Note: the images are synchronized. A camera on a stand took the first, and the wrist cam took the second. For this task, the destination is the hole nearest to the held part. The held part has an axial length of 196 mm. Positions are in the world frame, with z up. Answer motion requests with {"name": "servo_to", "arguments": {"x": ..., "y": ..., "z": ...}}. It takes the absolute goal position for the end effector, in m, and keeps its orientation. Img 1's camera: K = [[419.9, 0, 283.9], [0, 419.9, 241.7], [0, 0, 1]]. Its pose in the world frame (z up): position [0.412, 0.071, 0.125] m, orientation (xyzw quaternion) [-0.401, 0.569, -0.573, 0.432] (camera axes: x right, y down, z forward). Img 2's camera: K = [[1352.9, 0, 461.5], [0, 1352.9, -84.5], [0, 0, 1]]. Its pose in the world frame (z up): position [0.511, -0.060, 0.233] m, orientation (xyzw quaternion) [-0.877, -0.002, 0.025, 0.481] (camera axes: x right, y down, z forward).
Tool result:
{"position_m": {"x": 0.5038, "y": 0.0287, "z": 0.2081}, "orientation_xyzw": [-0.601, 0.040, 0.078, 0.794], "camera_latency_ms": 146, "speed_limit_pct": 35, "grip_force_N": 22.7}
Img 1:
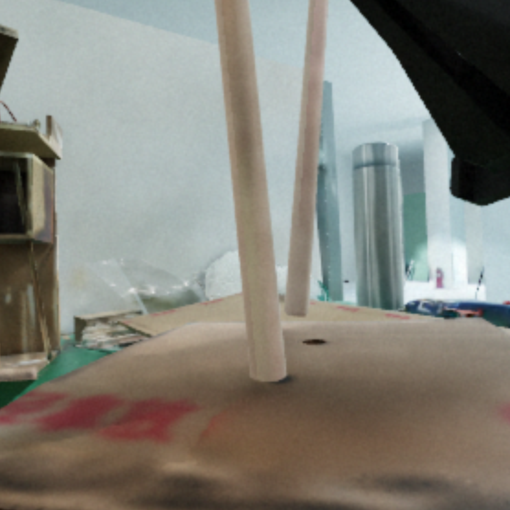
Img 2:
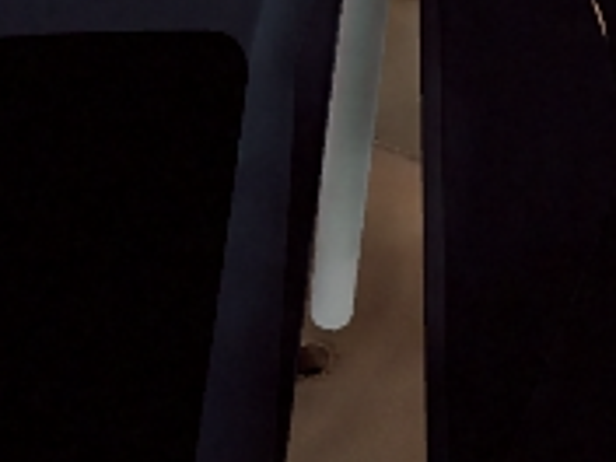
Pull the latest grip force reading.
22.7 N

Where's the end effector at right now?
{"x": 0.5038, "y": 0.0287, "z": 0.2081}

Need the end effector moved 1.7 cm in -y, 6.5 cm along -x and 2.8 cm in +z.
{"name": "servo_to", "arguments": {"x": 0.4388, "y": 0.0117, "z": 0.2361}}

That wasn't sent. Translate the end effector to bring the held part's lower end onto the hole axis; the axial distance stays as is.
{"name": "servo_to", "arguments": {"x": 0.5012, "y": 0.0262, "z": 0.2081}}
